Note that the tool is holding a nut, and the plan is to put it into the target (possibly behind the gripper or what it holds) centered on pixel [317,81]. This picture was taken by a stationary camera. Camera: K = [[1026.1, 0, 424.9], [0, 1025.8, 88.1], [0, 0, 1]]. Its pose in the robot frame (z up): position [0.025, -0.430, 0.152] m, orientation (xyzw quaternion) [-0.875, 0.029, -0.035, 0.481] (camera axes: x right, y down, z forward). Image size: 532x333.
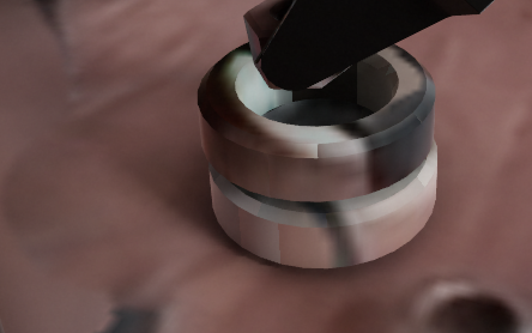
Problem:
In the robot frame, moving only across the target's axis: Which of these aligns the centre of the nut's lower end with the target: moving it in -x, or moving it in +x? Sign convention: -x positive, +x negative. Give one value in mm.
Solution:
-1.6

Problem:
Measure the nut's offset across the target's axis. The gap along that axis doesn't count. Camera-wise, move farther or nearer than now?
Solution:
Farther

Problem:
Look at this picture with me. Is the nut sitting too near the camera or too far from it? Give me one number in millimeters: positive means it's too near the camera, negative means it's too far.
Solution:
+6.1 mm

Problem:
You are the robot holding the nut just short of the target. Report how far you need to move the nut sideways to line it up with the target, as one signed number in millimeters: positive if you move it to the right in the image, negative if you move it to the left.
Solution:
+1.7 mm

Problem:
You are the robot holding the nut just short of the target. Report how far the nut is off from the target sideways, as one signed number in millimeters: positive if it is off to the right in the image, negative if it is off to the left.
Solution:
-1.7 mm

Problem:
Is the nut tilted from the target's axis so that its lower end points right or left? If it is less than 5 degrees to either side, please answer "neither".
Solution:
Right

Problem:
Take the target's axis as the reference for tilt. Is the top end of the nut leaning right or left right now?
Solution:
Left

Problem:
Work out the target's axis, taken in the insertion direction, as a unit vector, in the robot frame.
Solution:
[0.00, 0.00, -1.00]

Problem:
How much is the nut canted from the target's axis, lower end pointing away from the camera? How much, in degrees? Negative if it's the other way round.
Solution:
-1

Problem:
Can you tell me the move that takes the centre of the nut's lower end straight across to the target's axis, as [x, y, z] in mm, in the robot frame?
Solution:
[1.6, 6.1, 0.0]

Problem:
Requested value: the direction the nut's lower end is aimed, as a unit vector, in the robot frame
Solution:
[0.13, -0.02, -0.99]

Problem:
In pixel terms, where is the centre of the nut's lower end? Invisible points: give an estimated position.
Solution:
(306, 67)

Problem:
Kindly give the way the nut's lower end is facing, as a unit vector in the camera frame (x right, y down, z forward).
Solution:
[0.10, 0.85, 0.52]

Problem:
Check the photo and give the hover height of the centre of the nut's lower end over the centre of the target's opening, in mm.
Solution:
6.4 mm

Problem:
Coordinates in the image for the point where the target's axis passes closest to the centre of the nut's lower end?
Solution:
(316, 46)

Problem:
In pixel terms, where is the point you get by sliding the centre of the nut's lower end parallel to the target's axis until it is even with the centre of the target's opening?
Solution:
(307, 102)
